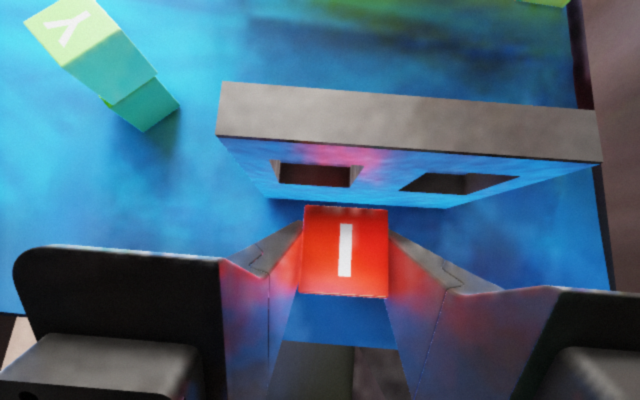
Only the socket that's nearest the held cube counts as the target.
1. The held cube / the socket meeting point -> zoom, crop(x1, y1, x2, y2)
crop(210, 100, 490, 380)
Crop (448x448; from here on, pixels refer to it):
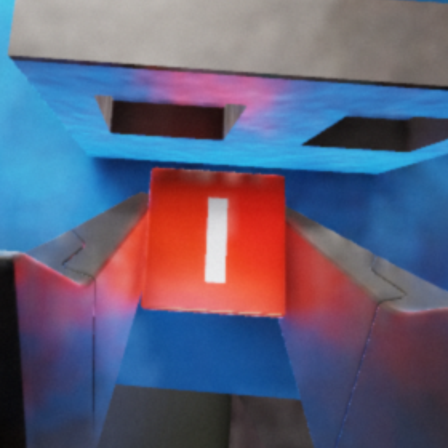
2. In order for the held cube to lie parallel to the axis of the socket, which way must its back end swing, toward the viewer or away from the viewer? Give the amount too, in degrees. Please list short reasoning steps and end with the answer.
If it were straight, the held cube would be seen about 82° from end-on
It's seen about 80° from end-on
Its back end leans 82 - 80 = 2° toward the viewer, so its leading end points away from the viewer
=> 2° away
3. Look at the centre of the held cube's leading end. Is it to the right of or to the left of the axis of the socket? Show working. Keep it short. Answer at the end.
Leading end at [211, 182], socket at [168, 121]
Gap along the axis ≈ 15.5 mm
Pushed straight in, it lands at [214, 123]
Its miss has a component of 45.3 px to the right
Scale that way ≈ 3.8 px/mm
Offset = 45.3 / 3.8 = 11.9 mm
=> Right
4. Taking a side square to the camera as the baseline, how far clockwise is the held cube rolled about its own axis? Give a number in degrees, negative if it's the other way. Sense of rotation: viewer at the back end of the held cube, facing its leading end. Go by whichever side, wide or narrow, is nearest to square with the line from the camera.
5
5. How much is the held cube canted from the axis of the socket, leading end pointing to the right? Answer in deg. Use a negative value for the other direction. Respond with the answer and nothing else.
0
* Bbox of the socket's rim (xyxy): [93, 94, 248, 140]
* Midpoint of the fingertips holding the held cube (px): [200, 217]
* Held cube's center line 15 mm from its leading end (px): [209, 242]
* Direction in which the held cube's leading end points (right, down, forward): [0.06, -0.97, 0.23]
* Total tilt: 2°
